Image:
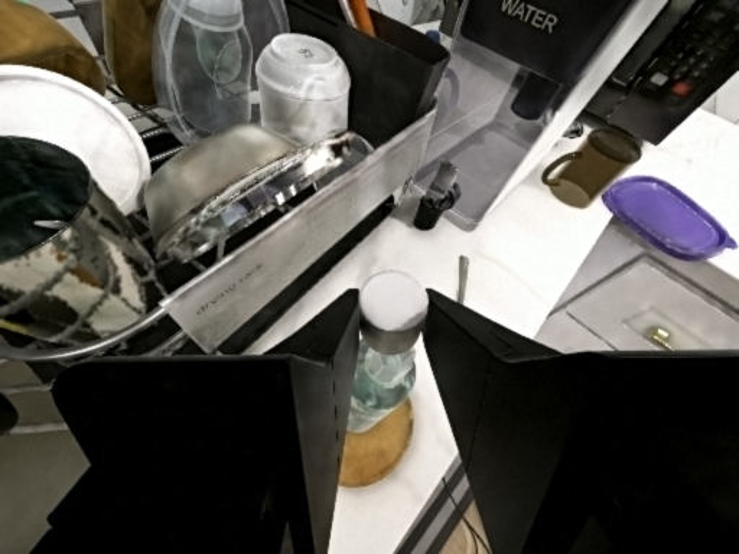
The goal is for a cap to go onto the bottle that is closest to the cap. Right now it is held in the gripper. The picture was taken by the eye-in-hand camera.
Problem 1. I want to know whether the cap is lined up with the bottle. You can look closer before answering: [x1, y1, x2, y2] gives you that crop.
[300, 240, 450, 390]
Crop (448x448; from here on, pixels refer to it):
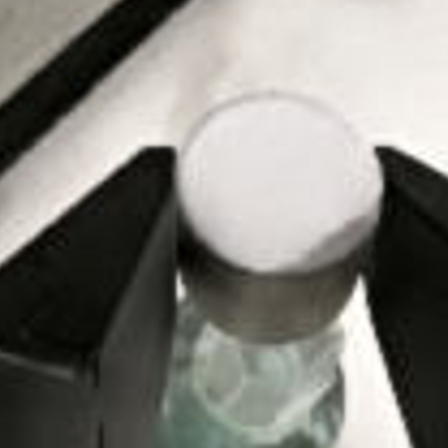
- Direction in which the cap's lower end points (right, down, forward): [0.00, 0.54, 0.84]
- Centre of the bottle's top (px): (285, 334)
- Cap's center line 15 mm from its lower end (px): (275, 202)
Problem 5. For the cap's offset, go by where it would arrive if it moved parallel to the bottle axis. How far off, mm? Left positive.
6.1 mm
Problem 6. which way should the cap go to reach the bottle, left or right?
right
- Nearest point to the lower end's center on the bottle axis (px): (316, 291)
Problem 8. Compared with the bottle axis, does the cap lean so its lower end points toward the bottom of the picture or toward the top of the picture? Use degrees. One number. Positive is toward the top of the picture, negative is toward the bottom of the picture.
0
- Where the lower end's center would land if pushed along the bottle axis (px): (241, 303)
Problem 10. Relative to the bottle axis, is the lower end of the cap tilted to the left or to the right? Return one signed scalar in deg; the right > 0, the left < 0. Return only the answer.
9
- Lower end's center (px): (267, 256)
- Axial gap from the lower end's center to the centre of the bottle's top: 16.7 mm
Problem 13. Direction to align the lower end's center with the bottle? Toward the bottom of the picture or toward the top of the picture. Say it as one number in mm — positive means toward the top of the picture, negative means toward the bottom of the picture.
-4.2
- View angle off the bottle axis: 23°
